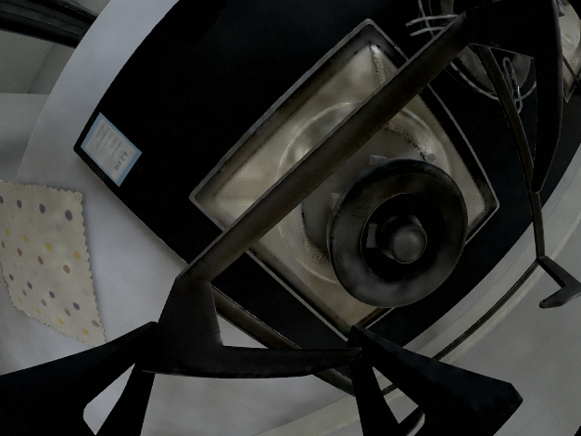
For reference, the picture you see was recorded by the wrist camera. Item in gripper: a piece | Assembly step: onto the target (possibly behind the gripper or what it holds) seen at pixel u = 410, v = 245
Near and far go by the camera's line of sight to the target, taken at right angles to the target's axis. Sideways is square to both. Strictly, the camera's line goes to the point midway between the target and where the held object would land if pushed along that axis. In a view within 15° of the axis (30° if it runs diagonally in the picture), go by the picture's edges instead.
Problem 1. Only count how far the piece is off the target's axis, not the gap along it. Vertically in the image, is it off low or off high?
Low
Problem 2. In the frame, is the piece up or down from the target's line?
It's down from the line in the frame.
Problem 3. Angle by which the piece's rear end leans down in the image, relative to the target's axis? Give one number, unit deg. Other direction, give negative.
0
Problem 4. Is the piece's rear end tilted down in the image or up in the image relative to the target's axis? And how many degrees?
0°
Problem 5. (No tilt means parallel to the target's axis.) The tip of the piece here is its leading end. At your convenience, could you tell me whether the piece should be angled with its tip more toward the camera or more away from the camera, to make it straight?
Away
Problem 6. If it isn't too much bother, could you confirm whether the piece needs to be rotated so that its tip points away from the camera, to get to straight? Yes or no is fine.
Yes
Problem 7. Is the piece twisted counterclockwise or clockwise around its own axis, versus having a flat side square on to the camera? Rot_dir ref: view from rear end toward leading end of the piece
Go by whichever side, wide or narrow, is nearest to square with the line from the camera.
Clockwise
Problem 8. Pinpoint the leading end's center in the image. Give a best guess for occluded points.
(433, 272)
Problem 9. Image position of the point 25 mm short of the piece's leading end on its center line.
(454, 296)
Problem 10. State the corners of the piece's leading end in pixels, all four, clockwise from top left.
(172, 280), (465, 8), (544, 256), (368, 403)
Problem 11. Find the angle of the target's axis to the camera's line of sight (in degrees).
35
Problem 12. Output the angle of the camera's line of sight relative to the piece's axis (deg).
51
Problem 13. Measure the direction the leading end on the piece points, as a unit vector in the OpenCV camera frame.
[0.01, -0.40, 0.92]
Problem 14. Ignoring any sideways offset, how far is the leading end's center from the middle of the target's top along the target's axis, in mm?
41 mm
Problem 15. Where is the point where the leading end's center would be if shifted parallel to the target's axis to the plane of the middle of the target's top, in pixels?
(409, 247)
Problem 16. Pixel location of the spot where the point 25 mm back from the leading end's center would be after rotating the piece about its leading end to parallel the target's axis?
(452, 293)
